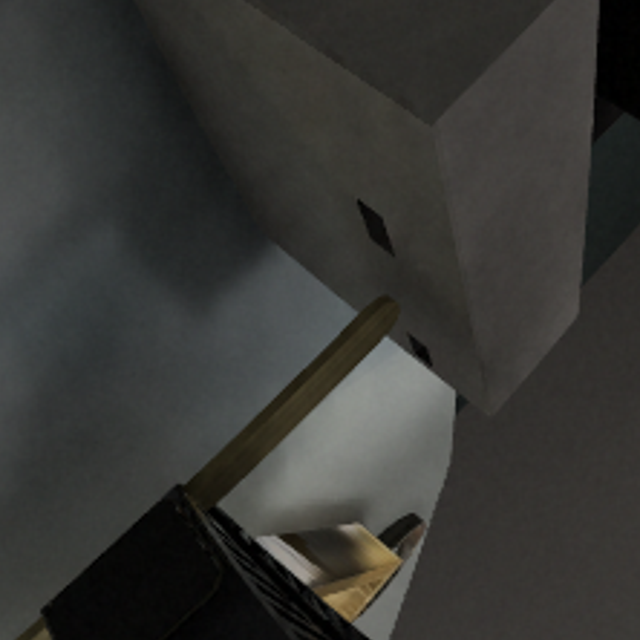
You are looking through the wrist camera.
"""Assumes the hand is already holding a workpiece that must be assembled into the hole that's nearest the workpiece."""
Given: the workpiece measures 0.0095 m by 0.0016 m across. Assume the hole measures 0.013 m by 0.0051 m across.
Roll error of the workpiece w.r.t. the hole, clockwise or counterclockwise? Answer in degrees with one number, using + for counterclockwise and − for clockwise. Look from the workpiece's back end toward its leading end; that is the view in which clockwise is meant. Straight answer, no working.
+1
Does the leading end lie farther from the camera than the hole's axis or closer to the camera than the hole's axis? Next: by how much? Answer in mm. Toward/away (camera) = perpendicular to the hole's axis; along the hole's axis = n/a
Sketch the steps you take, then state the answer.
Leading end at [395, 302], hole at [376, 228]
Gap along the axis ≈ 4.4 mm
Pushed straight in, it lands at [415, 281]
Its miss has a component of 11.3 px farther from the camera
Scale that way ≈ 1.61 px/mm
Offset = 11.3 / 1.61 = 7.0 mm
So: 7.0 mm farther
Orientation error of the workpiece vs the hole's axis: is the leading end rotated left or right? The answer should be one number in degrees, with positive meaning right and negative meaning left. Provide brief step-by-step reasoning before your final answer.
Leading end at [395, 302]
50 mm back along its center line: [153, 540]
If it were straight, that would be at [154, 542]
The difference has a component of 3.0 px left
At about 7.15 px/mm, that's 3.0 / 7.15 = 0.4 mm
Its back end leans asin(0.4 / 50) = 0° that way
So: 0
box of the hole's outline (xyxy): [355, 196, 395, 258]
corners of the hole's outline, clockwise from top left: [355, 196], [381, 217], [395, 258], [370, 239]
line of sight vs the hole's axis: 76 deg
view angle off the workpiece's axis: 79 deg
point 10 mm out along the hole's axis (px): [327, 278]
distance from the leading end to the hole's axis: 11.7 mm
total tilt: 1 deg
